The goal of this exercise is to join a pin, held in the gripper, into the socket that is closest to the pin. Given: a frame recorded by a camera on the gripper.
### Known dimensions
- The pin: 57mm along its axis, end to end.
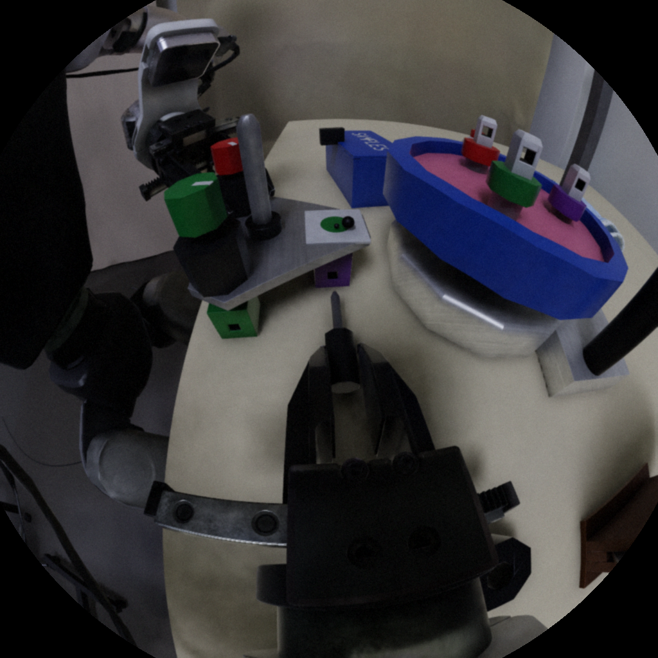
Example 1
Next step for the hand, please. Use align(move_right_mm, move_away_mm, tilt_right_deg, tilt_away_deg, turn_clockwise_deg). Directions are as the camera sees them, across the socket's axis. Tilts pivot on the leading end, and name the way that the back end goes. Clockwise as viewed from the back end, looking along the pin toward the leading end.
align(0.3, 2.5, 1, 1, 0)
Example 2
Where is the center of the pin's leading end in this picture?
[334, 291]
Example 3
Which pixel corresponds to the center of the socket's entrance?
[332, 276]
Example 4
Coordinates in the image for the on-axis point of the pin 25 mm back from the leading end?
[338, 328]
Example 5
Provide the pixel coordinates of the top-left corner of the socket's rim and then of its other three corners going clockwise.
[327, 272], [337, 271], [337, 279], [327, 279]
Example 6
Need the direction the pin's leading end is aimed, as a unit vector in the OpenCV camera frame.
[-0.06, -0.83, 0.56]
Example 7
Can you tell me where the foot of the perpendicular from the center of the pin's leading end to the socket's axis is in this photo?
[335, 294]
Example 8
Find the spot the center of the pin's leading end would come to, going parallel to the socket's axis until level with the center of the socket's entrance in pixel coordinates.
[332, 273]
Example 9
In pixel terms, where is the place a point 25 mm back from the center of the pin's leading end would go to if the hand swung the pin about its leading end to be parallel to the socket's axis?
[339, 328]
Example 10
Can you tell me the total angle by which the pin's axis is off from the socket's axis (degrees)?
1
